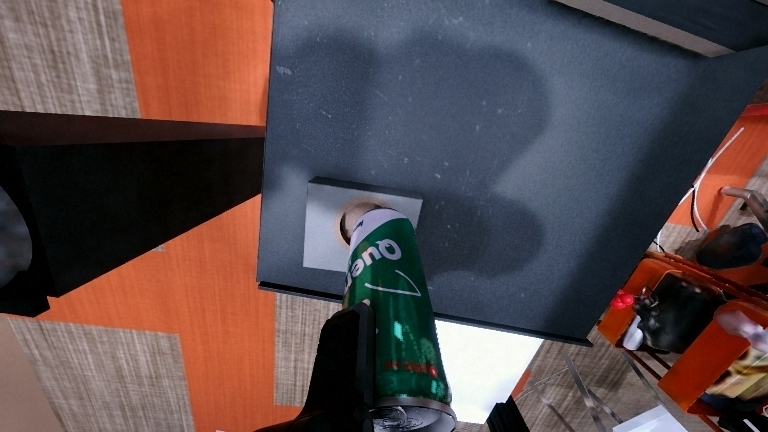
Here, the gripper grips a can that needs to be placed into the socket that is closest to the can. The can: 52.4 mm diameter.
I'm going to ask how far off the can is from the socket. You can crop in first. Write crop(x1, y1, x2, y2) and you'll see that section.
crop(240, 42, 630, 432)
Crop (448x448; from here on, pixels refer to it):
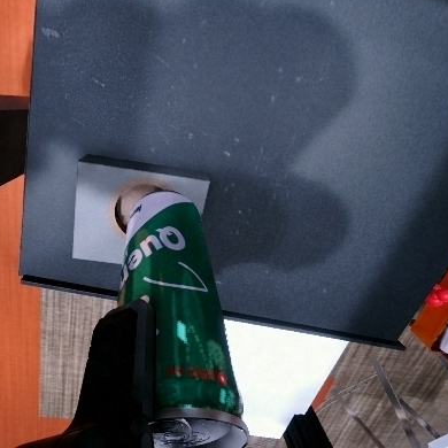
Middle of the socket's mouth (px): [145, 213]
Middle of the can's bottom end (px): [164, 215]
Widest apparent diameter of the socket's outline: 62 px
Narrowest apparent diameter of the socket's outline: 56 px
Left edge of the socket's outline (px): [114, 212]
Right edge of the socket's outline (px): [176, 215]
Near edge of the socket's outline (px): [146, 184]
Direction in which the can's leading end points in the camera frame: [-0.03, -0.55, 0.83]
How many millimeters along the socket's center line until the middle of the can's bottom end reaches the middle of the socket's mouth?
Unclear from this far: probably 32 to 57 mm. A closer look would settle it.
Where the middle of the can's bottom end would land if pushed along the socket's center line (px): [163, 197]
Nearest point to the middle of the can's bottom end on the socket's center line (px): [142, 233]
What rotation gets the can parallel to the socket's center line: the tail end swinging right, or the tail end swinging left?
Left
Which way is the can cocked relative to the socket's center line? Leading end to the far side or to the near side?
Near side
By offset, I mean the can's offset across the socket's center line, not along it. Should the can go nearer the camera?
No
